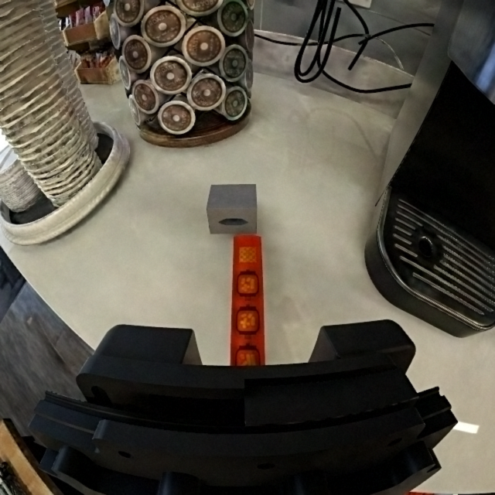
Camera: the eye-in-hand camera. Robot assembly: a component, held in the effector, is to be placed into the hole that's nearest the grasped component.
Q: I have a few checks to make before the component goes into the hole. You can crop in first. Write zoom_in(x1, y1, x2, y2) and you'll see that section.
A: zoom_in(170, 170, 330, 330)
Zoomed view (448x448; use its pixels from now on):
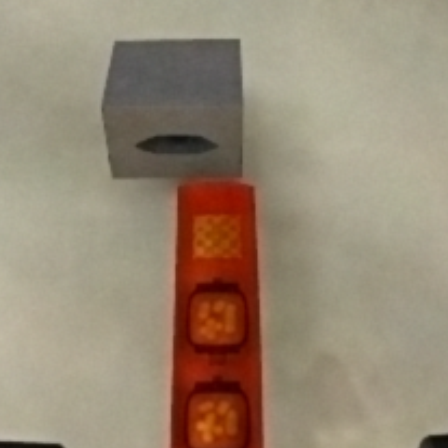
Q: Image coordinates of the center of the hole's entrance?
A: (177,144)
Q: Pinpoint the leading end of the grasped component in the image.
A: (216,185)
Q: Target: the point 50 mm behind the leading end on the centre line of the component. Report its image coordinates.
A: (216,345)
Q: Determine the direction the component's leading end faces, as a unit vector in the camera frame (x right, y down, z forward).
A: [0.00, -0.84, 0.54]
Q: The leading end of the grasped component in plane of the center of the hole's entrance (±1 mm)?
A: No
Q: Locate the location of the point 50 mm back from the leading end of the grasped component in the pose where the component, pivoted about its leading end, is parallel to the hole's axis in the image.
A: (216,328)
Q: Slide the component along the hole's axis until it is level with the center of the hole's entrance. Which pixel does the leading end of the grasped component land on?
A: (216,167)
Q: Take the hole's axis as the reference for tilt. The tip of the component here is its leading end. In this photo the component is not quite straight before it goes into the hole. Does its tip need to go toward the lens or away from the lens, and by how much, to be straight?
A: Away from the lens, 10°
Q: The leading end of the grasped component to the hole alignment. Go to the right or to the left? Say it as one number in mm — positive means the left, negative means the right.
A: +12
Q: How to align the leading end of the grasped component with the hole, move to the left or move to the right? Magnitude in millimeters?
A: Left, 12 mm
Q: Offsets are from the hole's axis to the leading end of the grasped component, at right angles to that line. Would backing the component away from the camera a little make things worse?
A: Yes
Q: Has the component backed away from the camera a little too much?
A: Yes
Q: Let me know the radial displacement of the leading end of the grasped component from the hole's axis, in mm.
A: 14 mm
